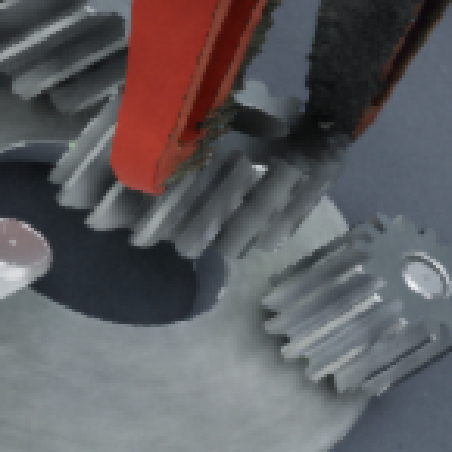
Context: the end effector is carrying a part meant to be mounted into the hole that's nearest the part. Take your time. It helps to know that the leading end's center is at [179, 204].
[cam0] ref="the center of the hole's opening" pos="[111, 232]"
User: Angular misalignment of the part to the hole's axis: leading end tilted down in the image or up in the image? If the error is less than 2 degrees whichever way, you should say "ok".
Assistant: Down
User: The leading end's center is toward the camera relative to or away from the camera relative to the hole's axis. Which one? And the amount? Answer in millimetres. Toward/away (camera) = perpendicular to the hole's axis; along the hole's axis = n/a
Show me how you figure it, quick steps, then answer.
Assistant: Leading end at [179, 204], hole at [111, 232]
Gap along the axis ≈ 13.2 mm
Pushed straight in, it lands at [122, 237]
Its miss has a component of 2.8 px away from the camera
Scale that way ≈ 3.51 px/mm
Offset = 2.8 / 3.51 = 0.8 mm
Answer: 0.8 mm away
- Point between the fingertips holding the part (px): [233, 141]
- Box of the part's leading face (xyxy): [48, 150, 291, 260]
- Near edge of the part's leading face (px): [116, 240]
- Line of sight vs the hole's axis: 55 degrees
